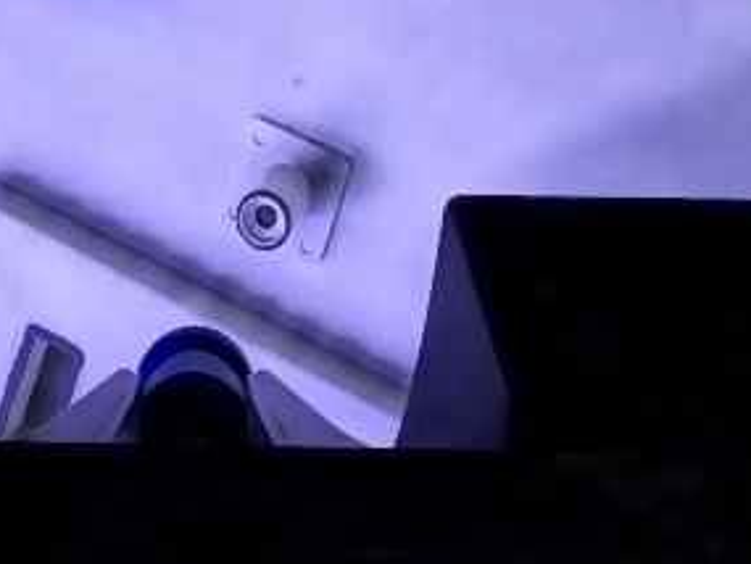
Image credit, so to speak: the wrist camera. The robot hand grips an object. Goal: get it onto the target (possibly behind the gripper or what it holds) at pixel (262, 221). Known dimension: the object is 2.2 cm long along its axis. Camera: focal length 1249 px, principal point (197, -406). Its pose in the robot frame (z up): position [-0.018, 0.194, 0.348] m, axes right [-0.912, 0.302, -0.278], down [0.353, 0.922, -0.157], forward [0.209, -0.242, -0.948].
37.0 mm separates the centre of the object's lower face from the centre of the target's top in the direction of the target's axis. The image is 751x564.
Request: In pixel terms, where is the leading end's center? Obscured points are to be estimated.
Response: (194, 391)
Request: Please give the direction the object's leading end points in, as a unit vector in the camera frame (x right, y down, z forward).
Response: [-0.01, 0.24, 0.97]
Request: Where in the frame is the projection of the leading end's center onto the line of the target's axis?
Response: (192, 318)
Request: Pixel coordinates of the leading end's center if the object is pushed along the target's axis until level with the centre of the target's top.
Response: (265, 279)
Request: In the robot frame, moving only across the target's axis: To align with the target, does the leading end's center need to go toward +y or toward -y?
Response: -y
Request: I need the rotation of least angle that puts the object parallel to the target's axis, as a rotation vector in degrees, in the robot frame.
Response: [1, 17, 0]
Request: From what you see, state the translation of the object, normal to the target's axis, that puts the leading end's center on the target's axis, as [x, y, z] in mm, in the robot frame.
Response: [-2.3, -7.7, 0.0]
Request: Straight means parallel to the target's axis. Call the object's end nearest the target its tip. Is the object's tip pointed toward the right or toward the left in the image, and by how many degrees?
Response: Toward the left, 16°
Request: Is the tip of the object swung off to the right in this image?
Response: No.
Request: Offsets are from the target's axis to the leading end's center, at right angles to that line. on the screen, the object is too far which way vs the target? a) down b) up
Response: a
